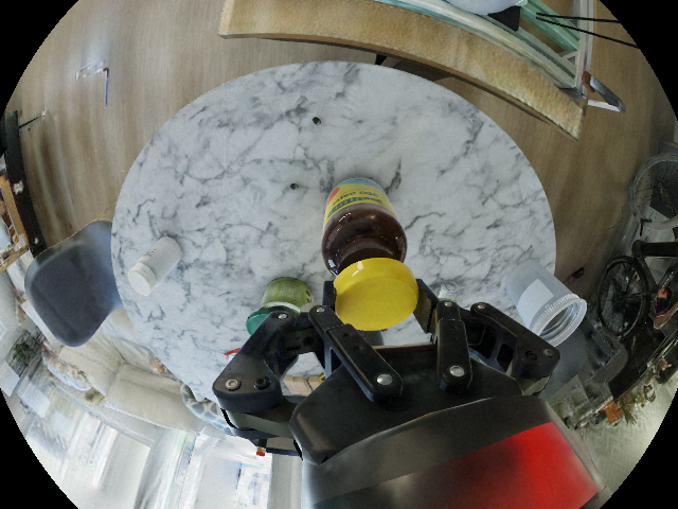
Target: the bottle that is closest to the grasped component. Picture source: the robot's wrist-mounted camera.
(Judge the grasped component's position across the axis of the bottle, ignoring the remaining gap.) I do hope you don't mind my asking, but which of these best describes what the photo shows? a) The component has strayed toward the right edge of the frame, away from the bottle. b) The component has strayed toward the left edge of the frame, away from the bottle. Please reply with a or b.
a
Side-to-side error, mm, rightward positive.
1.9 mm
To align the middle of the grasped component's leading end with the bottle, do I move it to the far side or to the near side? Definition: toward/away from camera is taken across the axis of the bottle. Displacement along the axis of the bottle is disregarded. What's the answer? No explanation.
Far side
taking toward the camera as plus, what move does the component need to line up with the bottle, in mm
-9.6 mm
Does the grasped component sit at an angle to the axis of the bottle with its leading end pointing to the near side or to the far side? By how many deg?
Near side, 7°
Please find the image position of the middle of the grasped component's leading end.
(374, 290)
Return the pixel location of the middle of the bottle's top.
(368, 275)
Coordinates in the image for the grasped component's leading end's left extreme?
(332, 297)
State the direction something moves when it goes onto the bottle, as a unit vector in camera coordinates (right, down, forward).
[0.00, -0.52, 0.85]
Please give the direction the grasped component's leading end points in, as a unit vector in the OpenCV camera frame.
[-0.03, -0.62, 0.78]
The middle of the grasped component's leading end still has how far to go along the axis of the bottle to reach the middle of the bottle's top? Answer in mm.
30.4 mm
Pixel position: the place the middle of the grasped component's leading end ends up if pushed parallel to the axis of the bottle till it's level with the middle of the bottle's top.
(369, 264)
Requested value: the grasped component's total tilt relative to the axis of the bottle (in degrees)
7°
